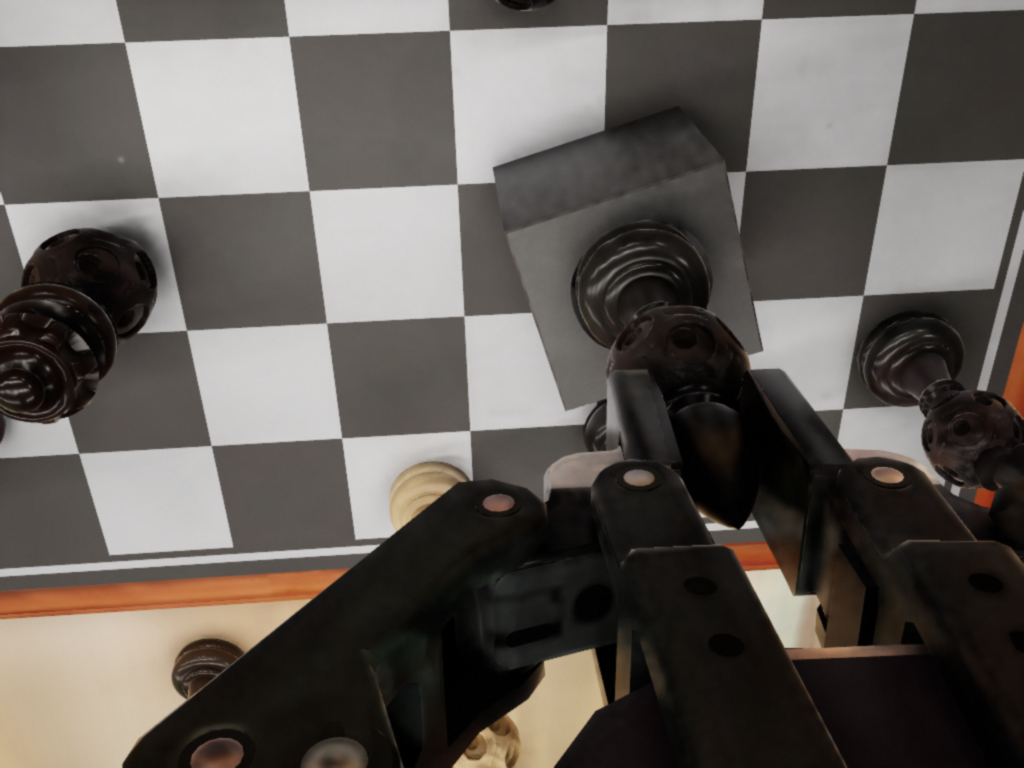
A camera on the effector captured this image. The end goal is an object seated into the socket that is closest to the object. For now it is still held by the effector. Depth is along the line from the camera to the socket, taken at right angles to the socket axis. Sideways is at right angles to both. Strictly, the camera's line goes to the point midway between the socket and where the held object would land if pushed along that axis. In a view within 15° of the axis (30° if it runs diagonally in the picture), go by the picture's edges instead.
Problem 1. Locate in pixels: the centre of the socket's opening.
(642, 289)
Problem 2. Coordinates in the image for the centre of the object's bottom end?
(636, 279)
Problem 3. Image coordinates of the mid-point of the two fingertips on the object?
(693, 419)
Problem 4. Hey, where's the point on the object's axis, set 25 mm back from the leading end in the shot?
(655, 328)
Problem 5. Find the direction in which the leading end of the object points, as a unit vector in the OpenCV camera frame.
[-0.04, -0.50, 0.87]
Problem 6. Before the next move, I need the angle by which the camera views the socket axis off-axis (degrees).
28
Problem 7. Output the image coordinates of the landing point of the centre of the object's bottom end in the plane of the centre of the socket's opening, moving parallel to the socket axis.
(633, 270)
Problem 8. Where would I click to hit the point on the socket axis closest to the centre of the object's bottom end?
(646, 298)
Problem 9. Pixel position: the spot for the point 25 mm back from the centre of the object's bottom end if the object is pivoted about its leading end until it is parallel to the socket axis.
(659, 329)
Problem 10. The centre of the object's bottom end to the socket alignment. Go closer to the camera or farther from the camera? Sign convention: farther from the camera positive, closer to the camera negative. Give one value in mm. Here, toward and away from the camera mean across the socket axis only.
5.4
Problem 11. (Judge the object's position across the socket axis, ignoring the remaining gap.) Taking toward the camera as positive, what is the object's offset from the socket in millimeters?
5.4 mm
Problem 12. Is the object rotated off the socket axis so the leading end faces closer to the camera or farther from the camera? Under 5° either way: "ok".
ok
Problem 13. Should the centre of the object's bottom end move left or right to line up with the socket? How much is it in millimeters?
0.2 mm right
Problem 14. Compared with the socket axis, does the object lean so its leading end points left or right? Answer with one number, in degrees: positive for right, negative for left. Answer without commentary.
1
